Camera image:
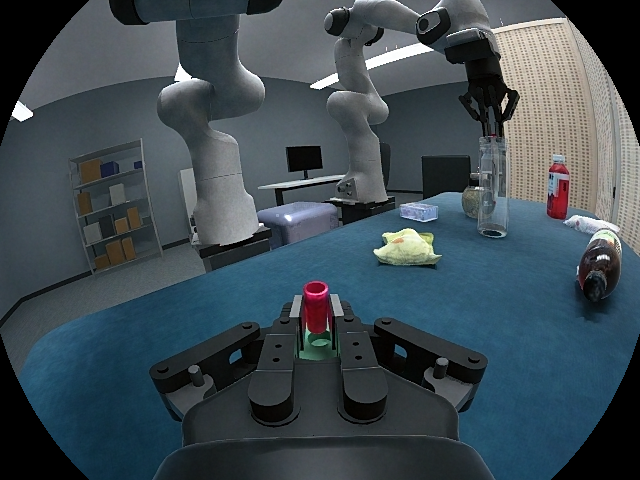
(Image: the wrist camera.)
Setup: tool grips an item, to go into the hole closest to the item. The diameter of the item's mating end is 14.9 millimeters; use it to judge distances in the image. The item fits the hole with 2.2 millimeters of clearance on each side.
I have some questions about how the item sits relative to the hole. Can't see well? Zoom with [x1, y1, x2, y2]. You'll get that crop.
[260, 270, 380, 390]
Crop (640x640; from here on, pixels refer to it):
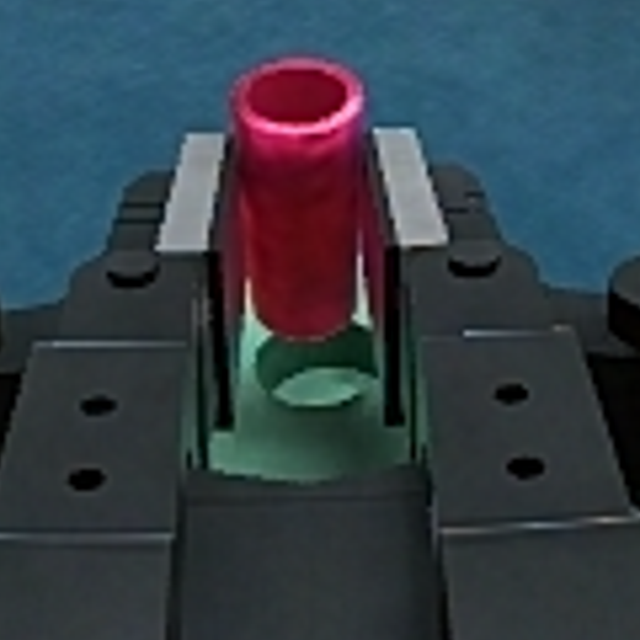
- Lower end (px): (304, 306)
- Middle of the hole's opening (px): (319, 359)
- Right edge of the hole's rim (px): (385, 349)
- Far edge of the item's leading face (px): (300, 271)
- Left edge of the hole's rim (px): (252, 368)
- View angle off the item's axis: 45.6 deg
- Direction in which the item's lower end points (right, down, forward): [0.02, 0.92, 0.38]
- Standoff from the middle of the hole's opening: 13.9 mm
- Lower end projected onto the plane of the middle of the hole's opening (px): (315, 379)
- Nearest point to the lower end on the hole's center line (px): (308, 287)
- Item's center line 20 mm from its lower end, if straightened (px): (287, 187)
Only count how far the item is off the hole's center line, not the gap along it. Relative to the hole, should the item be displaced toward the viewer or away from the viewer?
Away from the viewer
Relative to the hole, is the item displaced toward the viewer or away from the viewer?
Toward the viewer
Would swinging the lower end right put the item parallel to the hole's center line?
Yes
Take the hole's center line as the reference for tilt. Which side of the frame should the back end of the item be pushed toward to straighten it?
Left
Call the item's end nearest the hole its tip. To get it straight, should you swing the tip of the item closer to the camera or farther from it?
closer
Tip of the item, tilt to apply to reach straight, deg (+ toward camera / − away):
5.5°
